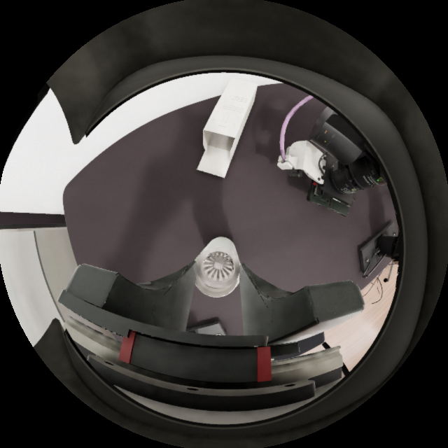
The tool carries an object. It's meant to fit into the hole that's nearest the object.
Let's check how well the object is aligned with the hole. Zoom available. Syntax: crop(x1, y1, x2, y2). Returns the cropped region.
crop(150, 190, 290, 330)
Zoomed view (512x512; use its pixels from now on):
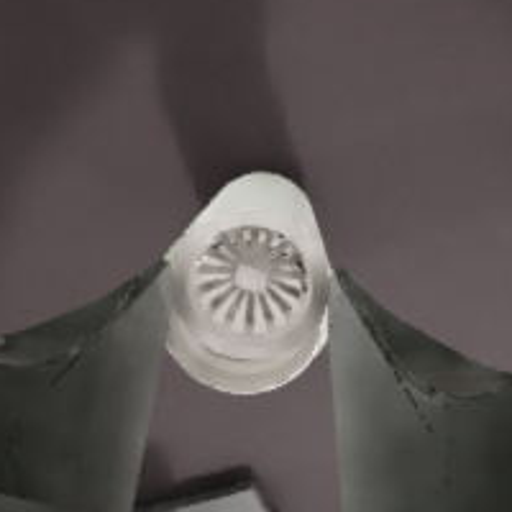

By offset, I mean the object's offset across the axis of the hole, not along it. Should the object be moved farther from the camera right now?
Yes

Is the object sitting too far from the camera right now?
No

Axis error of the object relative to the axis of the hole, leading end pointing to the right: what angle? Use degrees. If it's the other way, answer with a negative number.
-0.3
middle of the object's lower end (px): (252, 271)
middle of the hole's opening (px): (240, 320)
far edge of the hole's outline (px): (225, 389)
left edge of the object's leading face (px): (201, 259)
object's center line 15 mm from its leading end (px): (250, 285)
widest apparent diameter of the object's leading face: 105 px
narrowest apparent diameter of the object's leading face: 99 px
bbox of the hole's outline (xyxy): [162, 244, 320, 390]
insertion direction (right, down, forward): [0.02, -0.01, 1.00]
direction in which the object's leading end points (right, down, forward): [0.02, 0.00, 1.00]
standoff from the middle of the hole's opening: 0.05 cm
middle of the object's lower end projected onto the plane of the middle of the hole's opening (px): (252, 270)
